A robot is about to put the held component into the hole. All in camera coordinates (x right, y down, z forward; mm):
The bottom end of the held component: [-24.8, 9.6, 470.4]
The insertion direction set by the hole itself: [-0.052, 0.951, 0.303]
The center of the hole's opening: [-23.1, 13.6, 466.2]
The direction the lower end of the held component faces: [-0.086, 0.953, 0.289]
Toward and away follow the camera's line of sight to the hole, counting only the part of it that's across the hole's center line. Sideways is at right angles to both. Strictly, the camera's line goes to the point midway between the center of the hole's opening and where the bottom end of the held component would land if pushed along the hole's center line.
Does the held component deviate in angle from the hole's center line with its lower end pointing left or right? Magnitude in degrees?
left, 2.0 deg

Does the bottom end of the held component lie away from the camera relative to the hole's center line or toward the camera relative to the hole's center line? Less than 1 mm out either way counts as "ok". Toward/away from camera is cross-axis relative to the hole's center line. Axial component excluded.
away

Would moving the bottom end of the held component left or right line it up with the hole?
right

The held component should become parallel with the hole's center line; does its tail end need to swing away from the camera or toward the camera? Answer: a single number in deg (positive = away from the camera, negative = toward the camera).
-0.7
